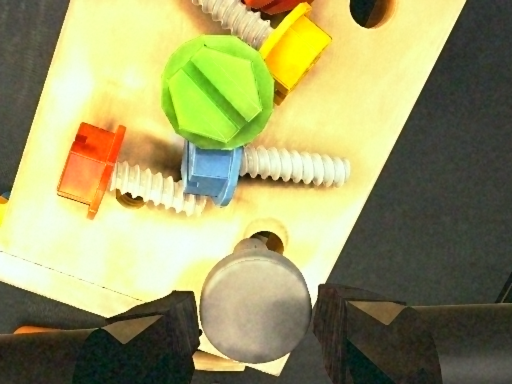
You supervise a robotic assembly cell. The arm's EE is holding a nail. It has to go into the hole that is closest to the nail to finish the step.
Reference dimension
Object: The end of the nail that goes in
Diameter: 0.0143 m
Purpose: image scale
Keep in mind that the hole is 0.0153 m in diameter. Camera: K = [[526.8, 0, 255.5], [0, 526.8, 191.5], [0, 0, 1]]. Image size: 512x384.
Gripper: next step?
Swing the nail's rear end 6 degrees away from the camera, pivoting on its leading end. Move the nail 0.0054 m right. Then guide it straight in.
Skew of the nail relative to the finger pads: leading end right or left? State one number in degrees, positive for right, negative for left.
-1
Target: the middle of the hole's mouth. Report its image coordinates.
[264, 249]
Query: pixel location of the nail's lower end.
[250, 254]
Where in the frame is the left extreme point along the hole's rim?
[244, 251]
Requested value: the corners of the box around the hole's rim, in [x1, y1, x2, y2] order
[244, 230, 283, 267]
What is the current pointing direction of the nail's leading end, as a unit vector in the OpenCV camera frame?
[-0.04, -0.19, 0.98]
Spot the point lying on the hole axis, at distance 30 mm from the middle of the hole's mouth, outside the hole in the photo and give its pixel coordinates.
[268, 283]
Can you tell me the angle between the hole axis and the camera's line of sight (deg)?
23 degrees
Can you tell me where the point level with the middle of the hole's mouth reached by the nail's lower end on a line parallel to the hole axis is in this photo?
[250, 251]
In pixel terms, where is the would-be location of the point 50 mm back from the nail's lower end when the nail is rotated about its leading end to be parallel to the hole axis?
[254, 322]
